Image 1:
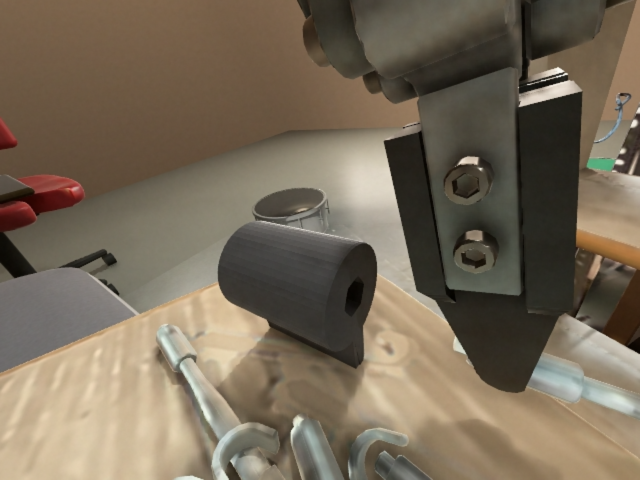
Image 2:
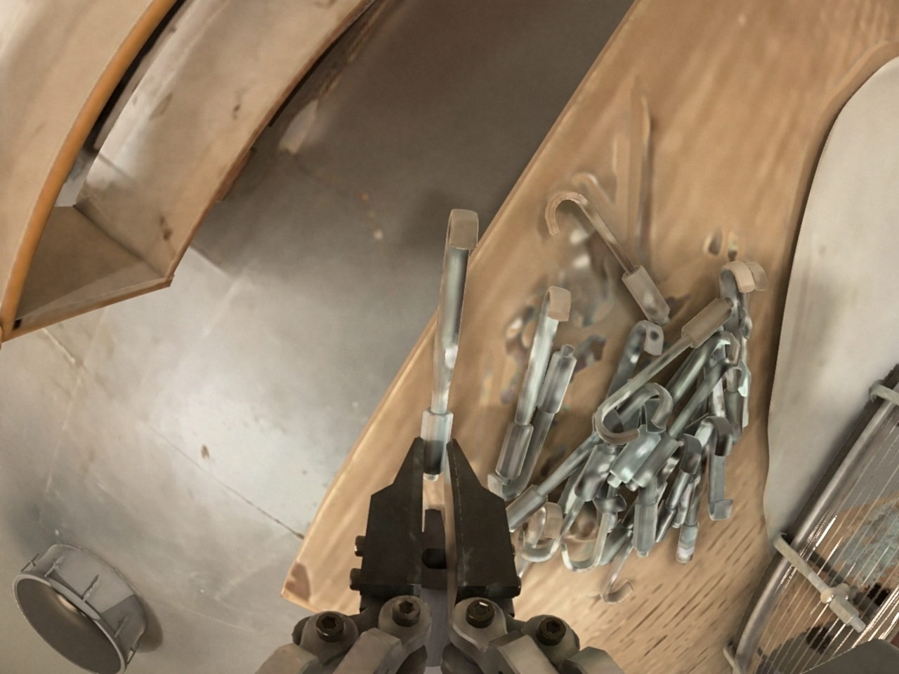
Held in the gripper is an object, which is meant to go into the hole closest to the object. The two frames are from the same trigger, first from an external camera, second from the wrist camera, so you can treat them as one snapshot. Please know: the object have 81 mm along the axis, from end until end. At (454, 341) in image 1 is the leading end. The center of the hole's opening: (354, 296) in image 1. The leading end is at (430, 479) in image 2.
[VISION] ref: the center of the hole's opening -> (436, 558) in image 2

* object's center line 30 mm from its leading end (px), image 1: (623, 400)
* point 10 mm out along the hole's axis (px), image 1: (389, 308)
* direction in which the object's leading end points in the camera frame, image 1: [-0.81, -0.17, 0.56]
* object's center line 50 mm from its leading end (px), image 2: (449, 322)
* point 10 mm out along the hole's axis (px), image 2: (439, 534)
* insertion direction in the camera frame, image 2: [-0.10, 0.97, 0.21]
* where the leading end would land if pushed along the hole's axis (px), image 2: (424, 542)
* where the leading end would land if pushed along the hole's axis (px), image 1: (362, 309)
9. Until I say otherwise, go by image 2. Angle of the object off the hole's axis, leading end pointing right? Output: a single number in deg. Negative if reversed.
-1
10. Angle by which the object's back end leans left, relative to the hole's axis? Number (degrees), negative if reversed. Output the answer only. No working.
-1
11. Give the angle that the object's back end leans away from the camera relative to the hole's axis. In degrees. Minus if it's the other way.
-1
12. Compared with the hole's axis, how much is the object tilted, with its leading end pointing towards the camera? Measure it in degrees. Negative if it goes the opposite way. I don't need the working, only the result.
-1
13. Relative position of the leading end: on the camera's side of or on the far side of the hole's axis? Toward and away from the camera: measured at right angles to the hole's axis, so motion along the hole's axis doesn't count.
far side
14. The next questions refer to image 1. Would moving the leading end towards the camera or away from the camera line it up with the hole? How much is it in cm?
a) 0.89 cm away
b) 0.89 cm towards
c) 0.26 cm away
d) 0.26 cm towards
b
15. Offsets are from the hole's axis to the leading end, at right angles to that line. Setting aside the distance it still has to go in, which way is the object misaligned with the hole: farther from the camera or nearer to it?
Farther
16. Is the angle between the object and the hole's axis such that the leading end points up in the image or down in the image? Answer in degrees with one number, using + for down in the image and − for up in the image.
0
